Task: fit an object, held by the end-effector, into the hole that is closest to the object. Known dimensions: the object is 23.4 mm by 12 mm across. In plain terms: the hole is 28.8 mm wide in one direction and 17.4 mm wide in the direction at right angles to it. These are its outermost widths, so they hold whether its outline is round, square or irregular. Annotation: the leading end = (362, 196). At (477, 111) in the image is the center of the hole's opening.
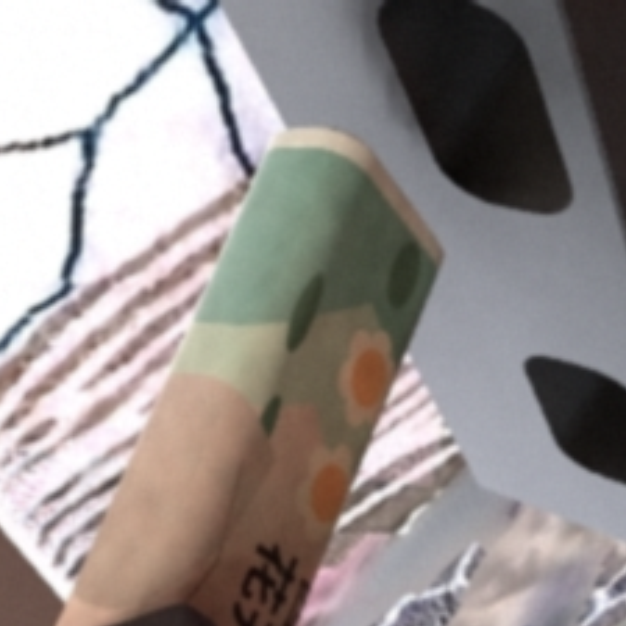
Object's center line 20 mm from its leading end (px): (288, 370)
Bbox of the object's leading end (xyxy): [272, 121, 446, 261]
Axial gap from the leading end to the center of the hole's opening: 13.6 mm
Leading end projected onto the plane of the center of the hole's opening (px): (434, 95)
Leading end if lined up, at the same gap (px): (404, 213)
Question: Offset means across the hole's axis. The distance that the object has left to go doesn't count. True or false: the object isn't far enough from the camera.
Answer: False
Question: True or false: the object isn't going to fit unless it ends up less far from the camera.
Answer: True
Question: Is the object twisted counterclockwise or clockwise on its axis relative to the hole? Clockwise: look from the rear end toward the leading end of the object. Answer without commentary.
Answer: Counterclockwise
